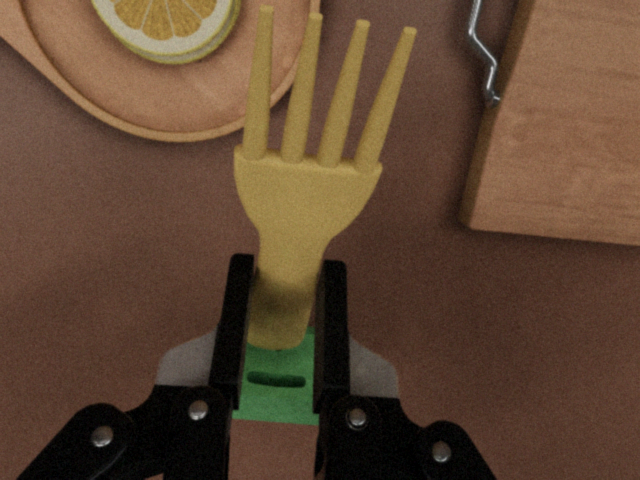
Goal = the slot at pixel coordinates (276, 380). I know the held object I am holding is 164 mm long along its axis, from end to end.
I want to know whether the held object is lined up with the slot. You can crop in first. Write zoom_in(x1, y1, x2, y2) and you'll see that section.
zoom_in(160, 170, 420, 430)
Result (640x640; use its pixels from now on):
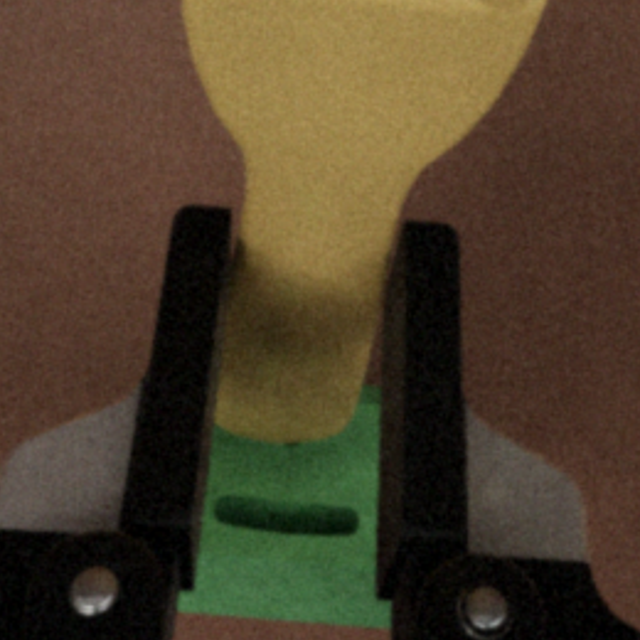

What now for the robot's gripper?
Swing the held object's rear end 11° away from the camera, pivoting on its leading end. Shift the held object 6.8 mm right and 13.0 mm toward the camera. Then slide it straight in.

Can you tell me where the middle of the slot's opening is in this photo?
(287, 517)

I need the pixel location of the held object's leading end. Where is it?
(276, 433)

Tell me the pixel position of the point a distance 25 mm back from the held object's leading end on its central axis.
(284, 393)

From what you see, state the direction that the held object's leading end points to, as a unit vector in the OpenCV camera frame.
[-0.15, 0.46, 0.88]

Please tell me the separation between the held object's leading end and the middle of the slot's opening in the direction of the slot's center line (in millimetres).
2.2 mm

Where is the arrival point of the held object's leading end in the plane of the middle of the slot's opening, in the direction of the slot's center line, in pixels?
(274, 439)

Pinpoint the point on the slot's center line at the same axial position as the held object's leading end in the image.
(288, 512)
